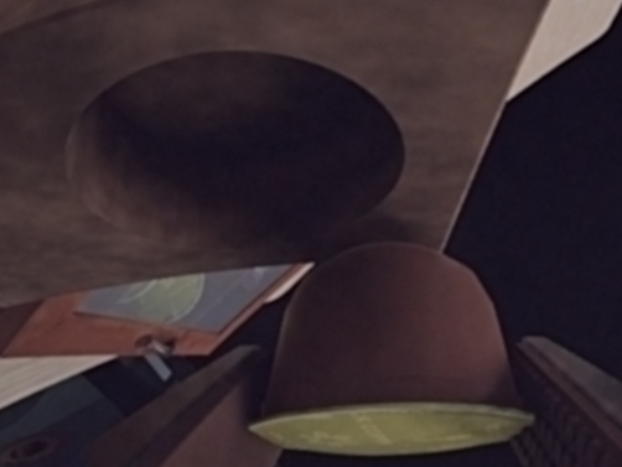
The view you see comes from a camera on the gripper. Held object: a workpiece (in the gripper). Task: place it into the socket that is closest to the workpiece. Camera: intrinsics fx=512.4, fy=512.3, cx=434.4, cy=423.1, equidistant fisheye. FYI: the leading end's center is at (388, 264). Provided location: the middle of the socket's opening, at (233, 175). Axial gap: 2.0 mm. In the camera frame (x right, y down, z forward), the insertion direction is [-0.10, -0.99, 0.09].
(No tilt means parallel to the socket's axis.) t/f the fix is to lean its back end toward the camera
false
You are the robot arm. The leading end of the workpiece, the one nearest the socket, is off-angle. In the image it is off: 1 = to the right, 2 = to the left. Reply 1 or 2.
1
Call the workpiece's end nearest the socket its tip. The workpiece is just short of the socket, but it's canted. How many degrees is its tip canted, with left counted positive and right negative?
-4°
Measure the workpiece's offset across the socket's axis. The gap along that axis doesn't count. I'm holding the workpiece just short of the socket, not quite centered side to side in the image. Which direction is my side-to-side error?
Rightward.
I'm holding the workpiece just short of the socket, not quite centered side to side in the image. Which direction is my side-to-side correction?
Leftward.
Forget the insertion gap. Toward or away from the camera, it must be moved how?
Toward the camera
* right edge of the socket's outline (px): (403, 167)
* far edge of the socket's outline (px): (255, 247)
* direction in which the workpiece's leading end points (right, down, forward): [-0.04, -0.99, 0.15]
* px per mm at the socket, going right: 6.9
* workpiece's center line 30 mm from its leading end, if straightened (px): (401, 414)
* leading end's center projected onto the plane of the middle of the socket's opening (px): (388, 255)
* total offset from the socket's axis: 40.5 mm
